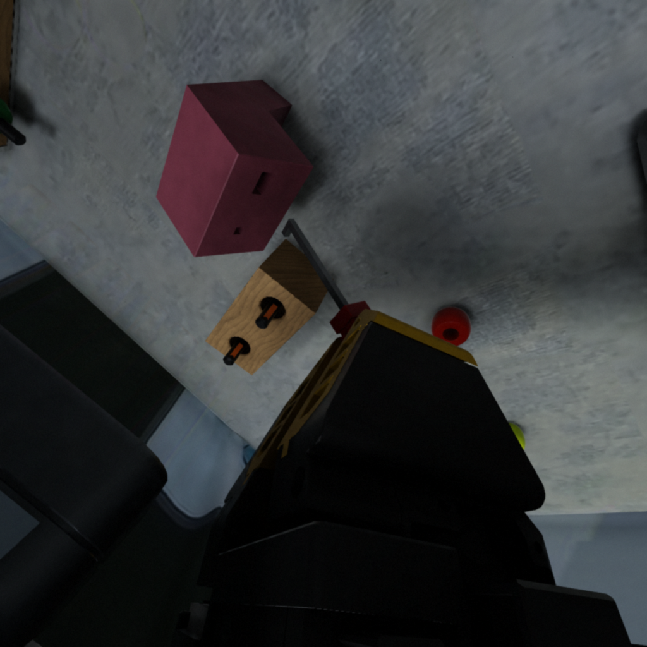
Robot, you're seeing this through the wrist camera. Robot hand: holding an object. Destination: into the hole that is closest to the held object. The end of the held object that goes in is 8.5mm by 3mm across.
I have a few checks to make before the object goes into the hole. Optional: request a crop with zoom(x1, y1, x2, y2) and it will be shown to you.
zoom(200, 130, 370, 300)
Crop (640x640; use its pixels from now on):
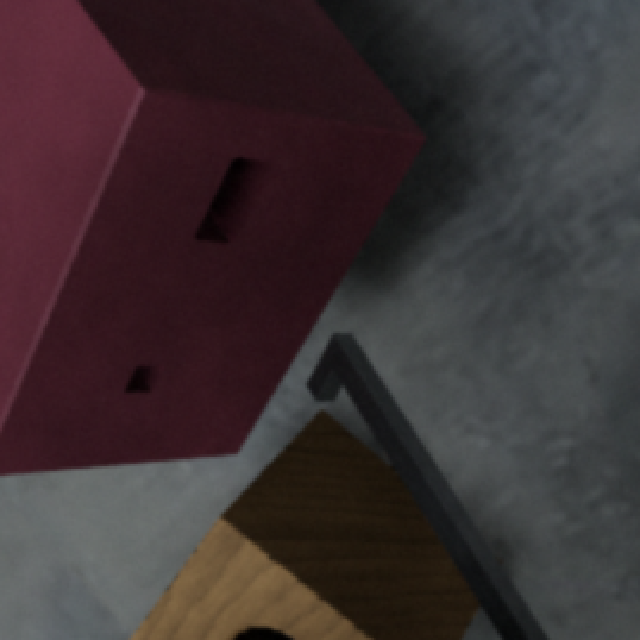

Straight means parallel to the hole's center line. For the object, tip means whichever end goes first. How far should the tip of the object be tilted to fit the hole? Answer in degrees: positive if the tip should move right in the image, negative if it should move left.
-4°

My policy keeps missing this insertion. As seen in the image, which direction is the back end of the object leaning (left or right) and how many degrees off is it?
Left, 4 degrees

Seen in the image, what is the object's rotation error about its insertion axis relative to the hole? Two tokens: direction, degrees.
anticlockwise 5

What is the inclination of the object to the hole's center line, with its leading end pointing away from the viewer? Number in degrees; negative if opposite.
+5

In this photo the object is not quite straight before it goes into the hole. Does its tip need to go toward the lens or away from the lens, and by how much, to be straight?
Toward the lens, 5°

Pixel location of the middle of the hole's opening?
[234, 201]

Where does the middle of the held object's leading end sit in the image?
[328, 358]

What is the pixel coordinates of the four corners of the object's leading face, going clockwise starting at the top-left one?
[332, 331], [352, 331], [323, 384], [304, 385]

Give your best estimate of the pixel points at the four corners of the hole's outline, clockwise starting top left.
[233, 156], [276, 162], [234, 243], [192, 240]

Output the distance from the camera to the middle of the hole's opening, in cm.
17.3 cm

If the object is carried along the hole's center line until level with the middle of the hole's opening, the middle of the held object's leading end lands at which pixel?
[218, 210]

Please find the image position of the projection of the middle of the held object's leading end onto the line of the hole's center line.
[344, 349]
